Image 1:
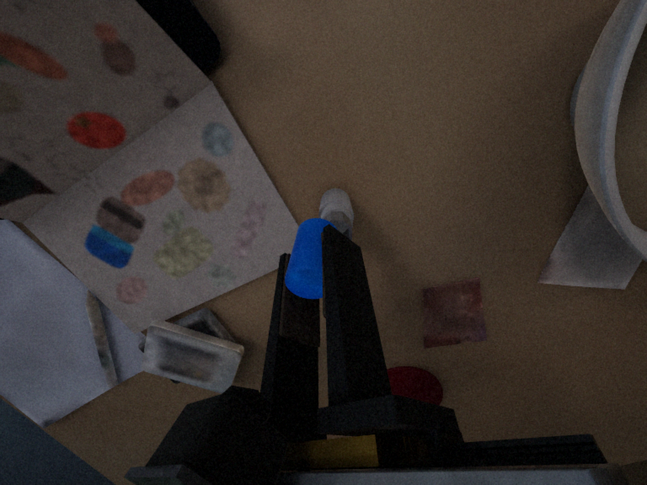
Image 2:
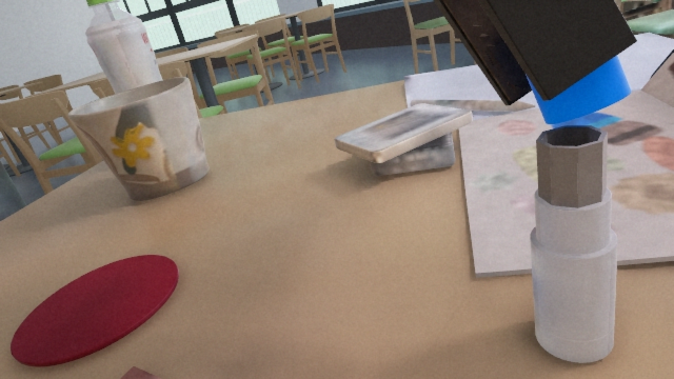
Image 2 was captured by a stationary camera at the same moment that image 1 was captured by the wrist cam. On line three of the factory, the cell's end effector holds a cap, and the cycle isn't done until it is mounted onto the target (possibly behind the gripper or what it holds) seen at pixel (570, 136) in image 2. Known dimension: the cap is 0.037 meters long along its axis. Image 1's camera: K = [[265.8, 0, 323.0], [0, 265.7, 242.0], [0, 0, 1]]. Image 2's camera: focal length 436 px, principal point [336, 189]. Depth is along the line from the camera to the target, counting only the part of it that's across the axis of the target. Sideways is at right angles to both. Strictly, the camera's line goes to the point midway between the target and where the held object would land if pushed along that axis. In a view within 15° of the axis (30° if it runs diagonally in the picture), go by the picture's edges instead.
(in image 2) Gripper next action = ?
Swing the cap's back end 18.6° to the right and 9.2° toward the viewer, pivoting on its leading end. Shift the cap 4.2 mm to the left and 10.6 mm toward the viewer. Then push it straight on.
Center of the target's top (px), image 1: [337, 234]
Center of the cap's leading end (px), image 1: [318, 234]
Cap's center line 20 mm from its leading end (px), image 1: [313, 259]
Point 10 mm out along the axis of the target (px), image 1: [337, 240]
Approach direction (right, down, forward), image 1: [0.03, -0.38, 0.93]
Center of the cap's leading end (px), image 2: [586, 108]
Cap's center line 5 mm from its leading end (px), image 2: [580, 93]
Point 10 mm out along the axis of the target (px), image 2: [570, 103]
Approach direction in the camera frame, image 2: [0.23, 0.89, 0.41]
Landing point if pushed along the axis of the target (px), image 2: [586, 122]
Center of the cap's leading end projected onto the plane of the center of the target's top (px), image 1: [318, 231]
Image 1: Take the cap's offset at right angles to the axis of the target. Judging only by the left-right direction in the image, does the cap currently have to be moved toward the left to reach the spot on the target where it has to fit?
No
